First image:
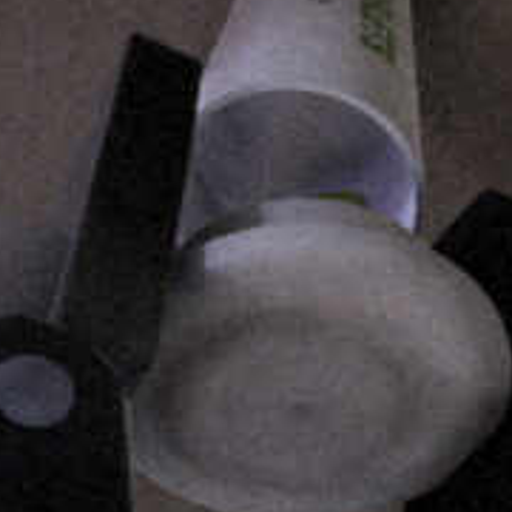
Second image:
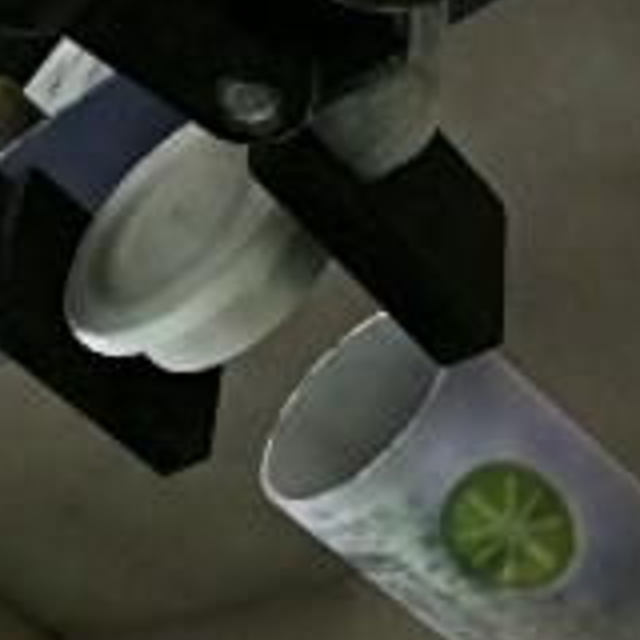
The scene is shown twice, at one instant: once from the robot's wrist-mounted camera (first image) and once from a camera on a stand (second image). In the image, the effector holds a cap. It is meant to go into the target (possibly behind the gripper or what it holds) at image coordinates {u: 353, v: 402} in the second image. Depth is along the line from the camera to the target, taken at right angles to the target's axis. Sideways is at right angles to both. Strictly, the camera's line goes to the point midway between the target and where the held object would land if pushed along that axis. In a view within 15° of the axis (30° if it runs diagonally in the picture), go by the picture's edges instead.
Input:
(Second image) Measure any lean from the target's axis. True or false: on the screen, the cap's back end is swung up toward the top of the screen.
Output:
True
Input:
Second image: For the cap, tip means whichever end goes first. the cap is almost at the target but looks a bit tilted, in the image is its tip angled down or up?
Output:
its tip is angled down.
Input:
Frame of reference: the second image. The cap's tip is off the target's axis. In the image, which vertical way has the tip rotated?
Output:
Down
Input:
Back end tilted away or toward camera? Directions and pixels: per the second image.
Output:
toward
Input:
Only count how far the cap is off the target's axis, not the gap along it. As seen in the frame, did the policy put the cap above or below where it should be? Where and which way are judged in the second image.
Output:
Above
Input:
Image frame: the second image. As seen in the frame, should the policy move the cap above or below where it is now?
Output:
Below
